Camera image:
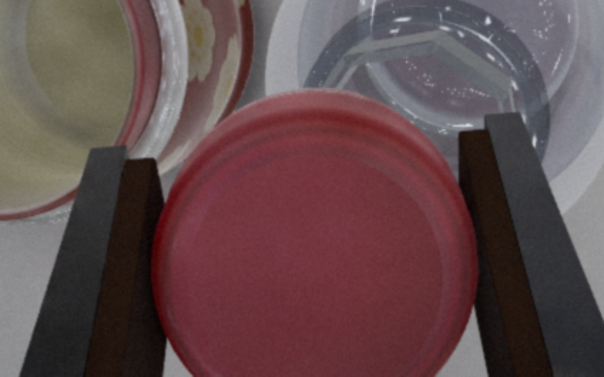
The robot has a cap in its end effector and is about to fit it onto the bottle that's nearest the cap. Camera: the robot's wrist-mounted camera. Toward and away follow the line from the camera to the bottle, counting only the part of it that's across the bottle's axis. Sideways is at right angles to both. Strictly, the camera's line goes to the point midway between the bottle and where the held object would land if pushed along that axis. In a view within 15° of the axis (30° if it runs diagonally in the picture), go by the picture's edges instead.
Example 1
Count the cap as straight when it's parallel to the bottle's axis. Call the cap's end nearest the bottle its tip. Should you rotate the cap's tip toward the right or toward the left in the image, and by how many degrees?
Toward the right, 8.5°
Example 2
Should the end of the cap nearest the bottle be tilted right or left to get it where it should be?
right
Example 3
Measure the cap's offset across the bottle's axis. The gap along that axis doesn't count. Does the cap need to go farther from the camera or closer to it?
Closer to the camera, by 11.0 mm.
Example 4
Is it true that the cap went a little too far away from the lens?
Yes
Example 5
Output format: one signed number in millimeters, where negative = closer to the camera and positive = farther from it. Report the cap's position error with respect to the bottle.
11.0
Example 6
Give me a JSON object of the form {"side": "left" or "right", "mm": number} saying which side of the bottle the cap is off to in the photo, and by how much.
{"side": "left", "mm": 4.7}
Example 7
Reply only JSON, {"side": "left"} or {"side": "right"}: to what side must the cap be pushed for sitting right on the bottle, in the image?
{"side": "right"}
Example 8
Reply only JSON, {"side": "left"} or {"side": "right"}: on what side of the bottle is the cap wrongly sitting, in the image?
{"side": "left"}
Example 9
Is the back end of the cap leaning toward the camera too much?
Yes
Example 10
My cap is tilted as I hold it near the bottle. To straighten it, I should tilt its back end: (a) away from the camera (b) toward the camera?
a
